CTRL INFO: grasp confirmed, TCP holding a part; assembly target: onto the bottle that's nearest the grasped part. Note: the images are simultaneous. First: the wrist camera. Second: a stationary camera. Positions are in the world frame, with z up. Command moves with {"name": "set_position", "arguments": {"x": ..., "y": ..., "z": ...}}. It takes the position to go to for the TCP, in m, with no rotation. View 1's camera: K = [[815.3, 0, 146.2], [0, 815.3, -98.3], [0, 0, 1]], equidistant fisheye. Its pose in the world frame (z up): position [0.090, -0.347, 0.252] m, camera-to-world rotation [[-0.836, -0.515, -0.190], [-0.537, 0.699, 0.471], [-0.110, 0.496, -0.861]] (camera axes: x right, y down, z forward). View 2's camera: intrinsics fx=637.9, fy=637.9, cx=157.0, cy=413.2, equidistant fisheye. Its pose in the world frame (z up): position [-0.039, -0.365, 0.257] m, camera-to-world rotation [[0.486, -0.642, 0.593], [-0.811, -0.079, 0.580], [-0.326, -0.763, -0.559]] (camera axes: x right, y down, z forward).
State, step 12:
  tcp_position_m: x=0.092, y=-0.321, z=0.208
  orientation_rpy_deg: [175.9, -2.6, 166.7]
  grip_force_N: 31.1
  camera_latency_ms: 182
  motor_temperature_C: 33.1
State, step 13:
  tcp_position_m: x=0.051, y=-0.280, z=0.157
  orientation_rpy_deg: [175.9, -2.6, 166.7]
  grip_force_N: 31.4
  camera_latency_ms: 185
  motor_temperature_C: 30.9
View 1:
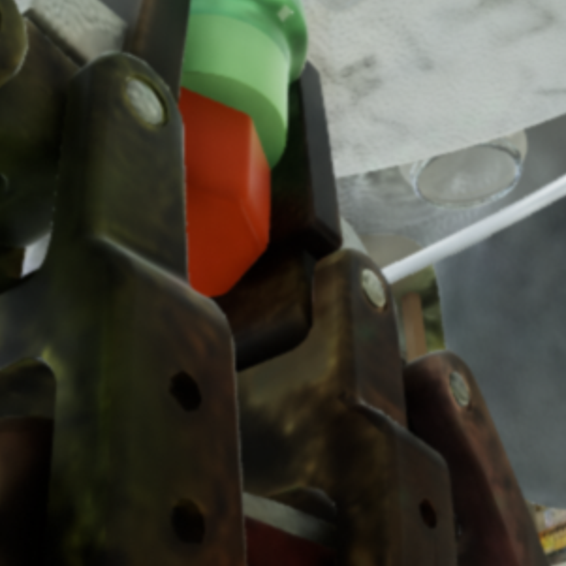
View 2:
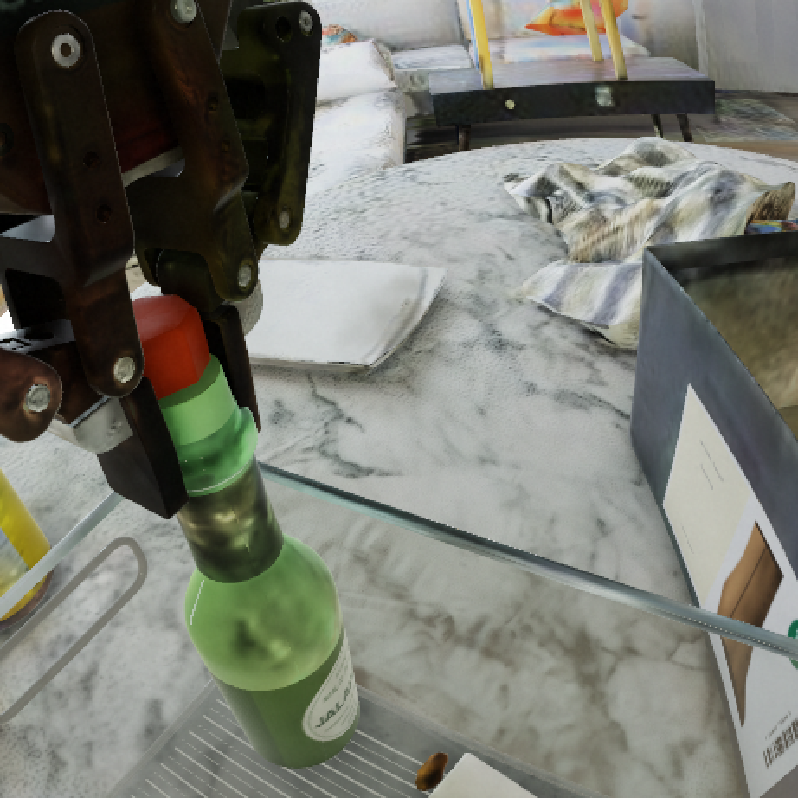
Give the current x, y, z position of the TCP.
x=0.051, y=-0.280, z=0.157

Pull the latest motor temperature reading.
30.9 C

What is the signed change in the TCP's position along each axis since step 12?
x=-0.041, y=0.041, z=-0.051

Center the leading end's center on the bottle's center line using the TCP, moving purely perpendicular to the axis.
{"name": "set_position", "arguments": {"x": 0.050, "y": -0.284, "z": 0.157}}
